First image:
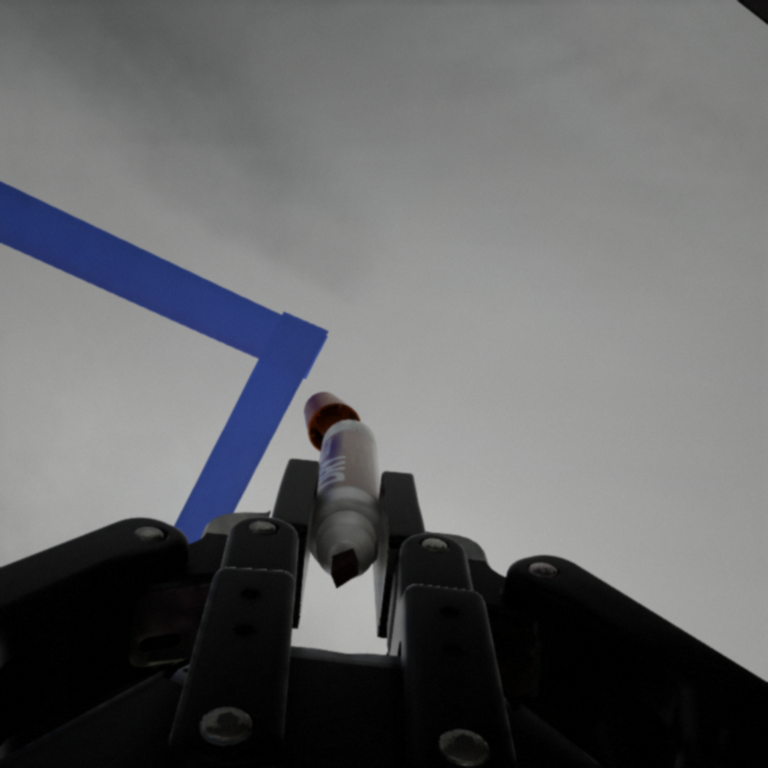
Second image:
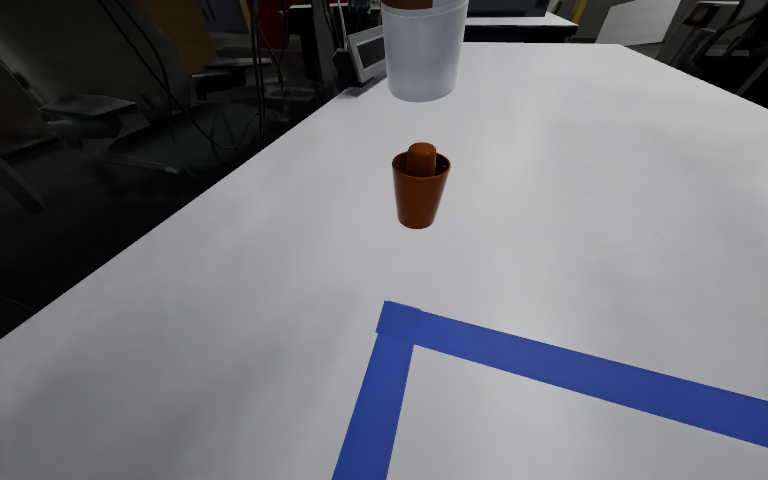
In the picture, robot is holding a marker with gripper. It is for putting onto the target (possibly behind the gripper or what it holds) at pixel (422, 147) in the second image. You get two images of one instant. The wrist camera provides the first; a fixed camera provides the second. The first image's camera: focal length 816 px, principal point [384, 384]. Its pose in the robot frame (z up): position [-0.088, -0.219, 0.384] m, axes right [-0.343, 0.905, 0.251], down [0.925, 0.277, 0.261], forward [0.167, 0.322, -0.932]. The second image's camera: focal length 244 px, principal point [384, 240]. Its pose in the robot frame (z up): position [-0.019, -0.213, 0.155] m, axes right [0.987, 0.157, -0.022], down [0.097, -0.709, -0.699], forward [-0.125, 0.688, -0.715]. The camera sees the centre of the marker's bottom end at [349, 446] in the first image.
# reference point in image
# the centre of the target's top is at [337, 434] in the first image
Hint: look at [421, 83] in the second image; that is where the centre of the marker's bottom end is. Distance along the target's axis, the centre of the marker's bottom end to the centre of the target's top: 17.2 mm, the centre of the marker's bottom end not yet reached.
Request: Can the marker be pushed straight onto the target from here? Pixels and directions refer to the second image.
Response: Not yet. Swing the marker's tail end 3° right and 14° farther from the camera, pivoting on its leading end. Shift the marker 2 mm right. Then slide it straight on.
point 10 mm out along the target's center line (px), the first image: [343, 443]
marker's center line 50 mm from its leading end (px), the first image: [347, 486]
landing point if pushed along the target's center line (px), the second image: [417, 147]
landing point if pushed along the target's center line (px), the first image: [338, 429]
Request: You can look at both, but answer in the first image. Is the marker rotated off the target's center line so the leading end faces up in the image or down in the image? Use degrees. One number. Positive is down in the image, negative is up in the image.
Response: 8
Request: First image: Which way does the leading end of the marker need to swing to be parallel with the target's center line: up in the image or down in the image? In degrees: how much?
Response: up, 8°
